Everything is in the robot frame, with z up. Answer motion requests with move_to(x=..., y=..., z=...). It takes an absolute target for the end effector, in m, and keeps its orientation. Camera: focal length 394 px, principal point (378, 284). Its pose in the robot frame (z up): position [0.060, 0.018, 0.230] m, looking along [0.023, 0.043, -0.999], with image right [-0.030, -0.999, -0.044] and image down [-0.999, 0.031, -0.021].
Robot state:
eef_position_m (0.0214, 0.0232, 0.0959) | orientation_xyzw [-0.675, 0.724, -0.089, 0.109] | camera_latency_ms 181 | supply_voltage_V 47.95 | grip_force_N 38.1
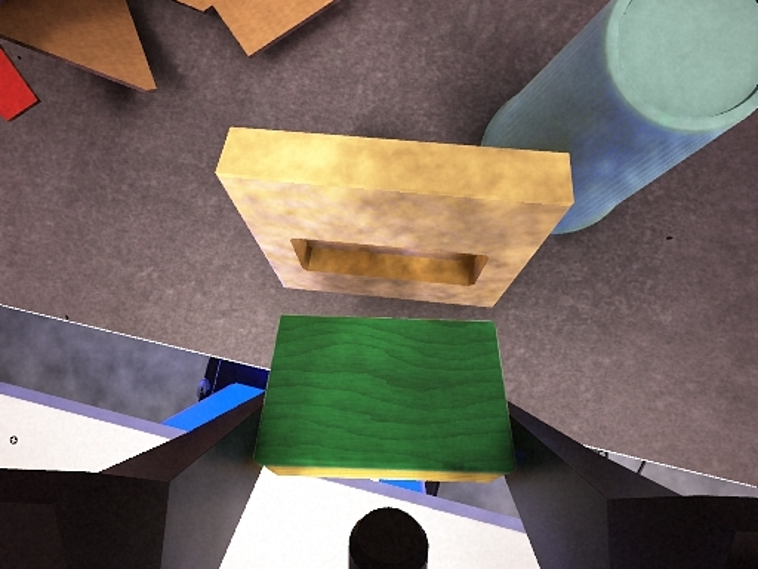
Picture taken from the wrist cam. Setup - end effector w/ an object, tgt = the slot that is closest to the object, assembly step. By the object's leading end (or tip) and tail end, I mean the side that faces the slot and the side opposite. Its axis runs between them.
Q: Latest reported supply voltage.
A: 47.95 V
